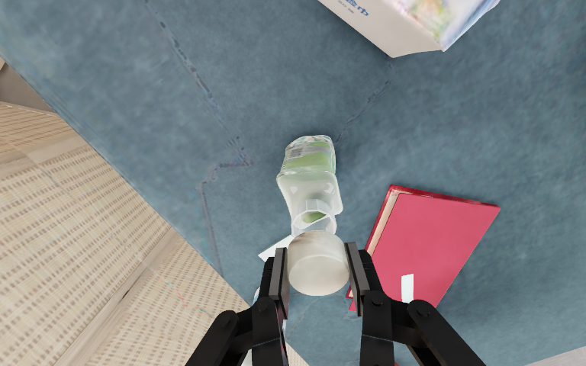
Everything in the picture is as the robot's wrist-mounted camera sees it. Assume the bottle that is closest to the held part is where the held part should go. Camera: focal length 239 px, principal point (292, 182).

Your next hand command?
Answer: Swing the held part's rear end 7° nearer to the camera, pivoting on its leading end. Move the held part 6.5 mm nearer to the camera. Then push it straight on.
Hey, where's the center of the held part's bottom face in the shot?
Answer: (315, 252)
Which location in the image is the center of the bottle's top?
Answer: (313, 228)
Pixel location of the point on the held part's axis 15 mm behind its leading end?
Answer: (317, 270)
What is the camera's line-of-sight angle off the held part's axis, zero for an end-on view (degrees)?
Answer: 47
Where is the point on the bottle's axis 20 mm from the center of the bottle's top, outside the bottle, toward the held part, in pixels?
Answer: (315, 246)
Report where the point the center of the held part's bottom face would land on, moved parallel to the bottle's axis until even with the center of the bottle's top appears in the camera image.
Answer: (314, 236)
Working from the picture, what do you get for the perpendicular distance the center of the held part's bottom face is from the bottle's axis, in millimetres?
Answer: 6.5
